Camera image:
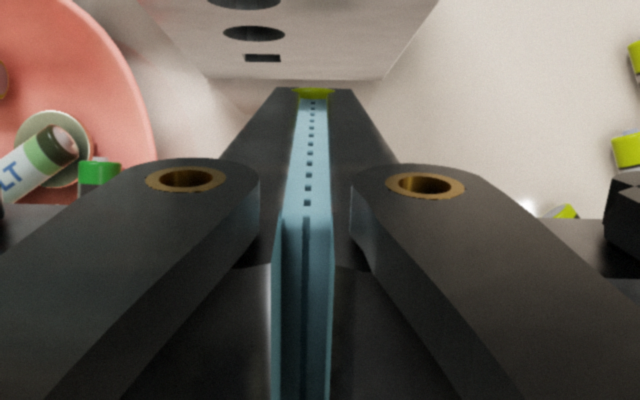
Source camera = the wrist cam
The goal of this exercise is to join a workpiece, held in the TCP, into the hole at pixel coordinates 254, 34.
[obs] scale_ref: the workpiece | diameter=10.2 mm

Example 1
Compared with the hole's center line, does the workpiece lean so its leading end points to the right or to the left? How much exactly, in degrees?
Right, 0.3°
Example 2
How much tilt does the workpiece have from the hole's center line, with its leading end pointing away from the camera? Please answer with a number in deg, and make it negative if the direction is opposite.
1.0
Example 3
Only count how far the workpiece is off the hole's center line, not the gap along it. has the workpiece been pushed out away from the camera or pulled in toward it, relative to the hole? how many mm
pulled in toward the camera, 4 mm
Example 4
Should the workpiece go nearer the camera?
No
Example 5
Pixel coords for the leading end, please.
(312, 91)
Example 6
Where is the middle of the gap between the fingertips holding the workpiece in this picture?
(311, 153)
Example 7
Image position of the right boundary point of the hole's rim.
(285, 34)
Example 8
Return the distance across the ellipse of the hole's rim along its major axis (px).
63 px
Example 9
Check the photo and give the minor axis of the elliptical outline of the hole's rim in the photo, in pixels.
16 px
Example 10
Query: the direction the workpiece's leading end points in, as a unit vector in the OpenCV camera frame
[0.01, -1.00, 0.00]
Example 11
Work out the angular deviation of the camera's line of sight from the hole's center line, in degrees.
75.9°
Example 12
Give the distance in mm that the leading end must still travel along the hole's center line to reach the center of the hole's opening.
11 mm
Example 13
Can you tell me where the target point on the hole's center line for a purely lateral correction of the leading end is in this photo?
(253, 94)
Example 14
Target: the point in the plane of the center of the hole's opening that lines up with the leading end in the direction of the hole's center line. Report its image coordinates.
(313, 29)
